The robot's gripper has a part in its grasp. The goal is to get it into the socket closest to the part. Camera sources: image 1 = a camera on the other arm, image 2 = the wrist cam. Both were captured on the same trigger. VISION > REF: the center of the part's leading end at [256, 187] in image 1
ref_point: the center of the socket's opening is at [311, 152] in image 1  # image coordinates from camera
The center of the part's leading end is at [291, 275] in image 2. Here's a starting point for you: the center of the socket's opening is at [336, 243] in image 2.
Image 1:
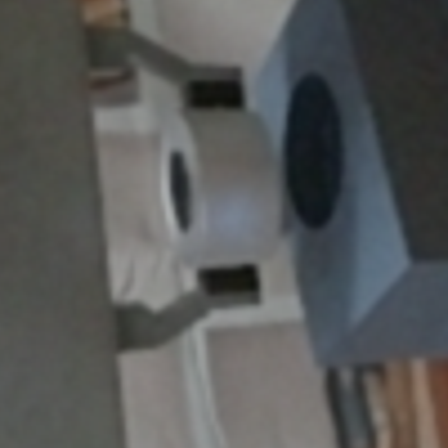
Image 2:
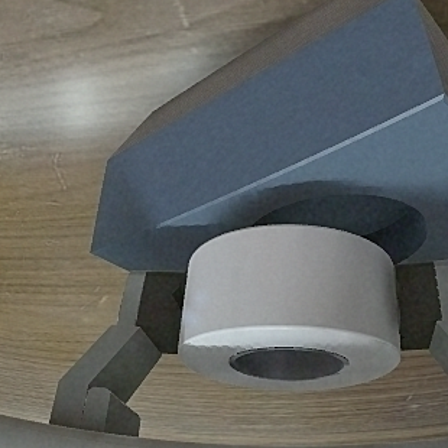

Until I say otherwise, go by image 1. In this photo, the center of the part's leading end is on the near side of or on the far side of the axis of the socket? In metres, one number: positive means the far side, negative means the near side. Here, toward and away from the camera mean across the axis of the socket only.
0.0126
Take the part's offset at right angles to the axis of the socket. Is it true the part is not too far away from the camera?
No
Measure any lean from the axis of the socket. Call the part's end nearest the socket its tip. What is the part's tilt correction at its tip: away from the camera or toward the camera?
The tip needs 2° away from the camera.
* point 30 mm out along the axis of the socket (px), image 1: [221, 149]
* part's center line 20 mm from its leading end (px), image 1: [195, 189]
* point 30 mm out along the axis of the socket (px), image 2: [344, 340]
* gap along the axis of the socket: 0.0147 m
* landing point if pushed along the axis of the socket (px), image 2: [289, 226]
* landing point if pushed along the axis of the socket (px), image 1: [299, 187]
